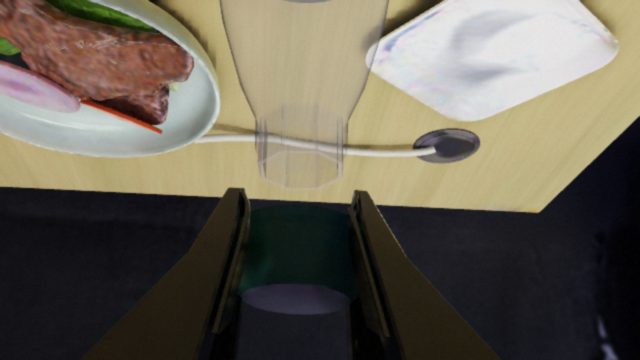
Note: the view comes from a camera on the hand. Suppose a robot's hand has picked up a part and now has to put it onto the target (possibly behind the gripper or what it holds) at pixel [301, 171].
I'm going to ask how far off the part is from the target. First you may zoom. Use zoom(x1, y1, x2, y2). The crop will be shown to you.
zoom(180, 120, 410, 350)
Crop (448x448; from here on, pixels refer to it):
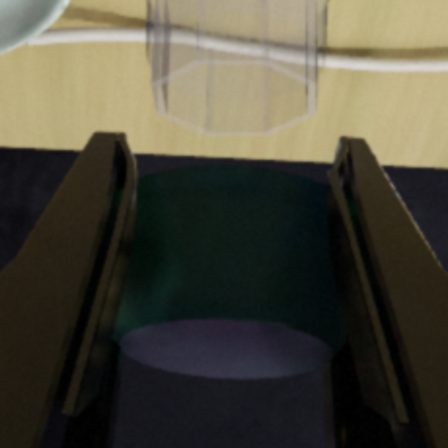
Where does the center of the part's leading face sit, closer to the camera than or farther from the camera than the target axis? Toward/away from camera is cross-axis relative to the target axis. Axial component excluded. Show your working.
Leading end at [233, 214], target at [236, 100]
Gap along the axis ≈ 18.8 mm
Pushed straight on, it lands at [236, 90]
Its miss has a component of 9.8 px closer to the camera
Scale that way ≈ 3.3 px/mm
Offset = 9.8 / 3.3 = 3.0 mm
So: closer
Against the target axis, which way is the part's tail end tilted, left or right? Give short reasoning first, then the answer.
Leading end at [233, 214]
10 mm back along its center line: [229, 285]
If it were straight, that would be at [232, 286]
The difference has a component of 2.7 px left
At about 7.71 px/mm, that's 2.7 / 7.71 = 0.4 mm
Its tail end leans asin(0.4 / 10) = 2° that way, so its leading end points right
So: left
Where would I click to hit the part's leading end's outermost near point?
[234, 164]
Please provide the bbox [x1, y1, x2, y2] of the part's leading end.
[114, 164, 353, 255]
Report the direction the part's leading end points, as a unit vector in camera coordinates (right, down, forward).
[0.04, -0.89, 0.45]
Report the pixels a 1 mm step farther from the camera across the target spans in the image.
3.2
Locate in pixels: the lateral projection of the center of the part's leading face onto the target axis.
[233, 222]
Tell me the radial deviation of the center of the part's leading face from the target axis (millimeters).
3.0 mm
